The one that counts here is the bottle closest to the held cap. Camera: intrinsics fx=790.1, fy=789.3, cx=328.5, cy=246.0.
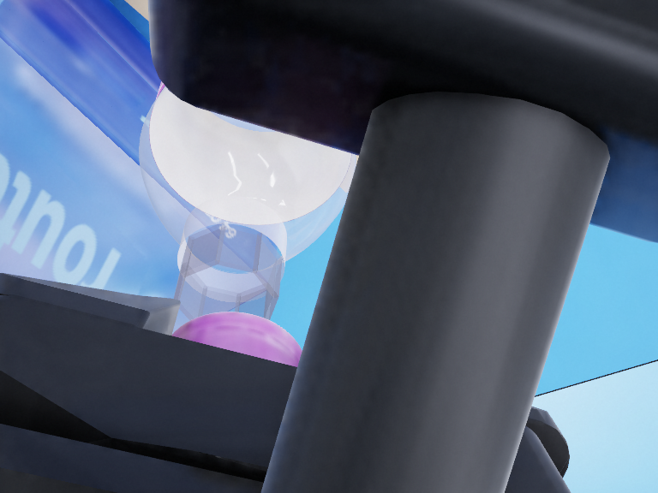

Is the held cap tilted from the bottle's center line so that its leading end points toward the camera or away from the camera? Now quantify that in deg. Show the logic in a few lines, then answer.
If it were straight, the held cap would be seen about 50° from end-on
It's seen about 45° from end-on
Its back end leans 50 - 45 = 5° toward the camera, so its leading end points away from the camera
Final answer: Away, 5°
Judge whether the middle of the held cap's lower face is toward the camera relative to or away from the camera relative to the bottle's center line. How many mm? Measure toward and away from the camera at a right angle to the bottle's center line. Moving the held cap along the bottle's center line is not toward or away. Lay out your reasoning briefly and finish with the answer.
Leading end at (234, 364), bottle at (225, 299)
Gap along the axis ≈ 20.7 mm
Pushed straight on, it lands at (243, 295)
Its miss has a component of 6.6 px toward the camera
Scale that way ≈ 3.03 px/mm
Offset = 6.6 / 3.03 = 2.2 mm
Final answer: Toward, 2.2 mm
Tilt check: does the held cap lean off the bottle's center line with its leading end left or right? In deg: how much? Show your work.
Leading end at (234, 364)
10 mm back along its center line: (229, 400)
If it were straight, that would be at (229, 402)
The difference has a component of 0.0 px left
At about 4.99 px/mm, that's 0.0 / 4.99 = 0.0 mm
Its back end leans asin(0.0 / 10) = 0° that way
Final answer: 0°
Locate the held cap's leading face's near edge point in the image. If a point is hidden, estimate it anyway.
(242, 311)
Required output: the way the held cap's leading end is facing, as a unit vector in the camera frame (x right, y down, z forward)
[0.00, -0.60, 0.80]
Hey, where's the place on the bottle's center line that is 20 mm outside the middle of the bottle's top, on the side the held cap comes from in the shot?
(215, 366)
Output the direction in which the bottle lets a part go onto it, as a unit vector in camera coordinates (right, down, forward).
[0.01, -0.66, 0.75]
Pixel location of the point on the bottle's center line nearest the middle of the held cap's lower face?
(214, 368)
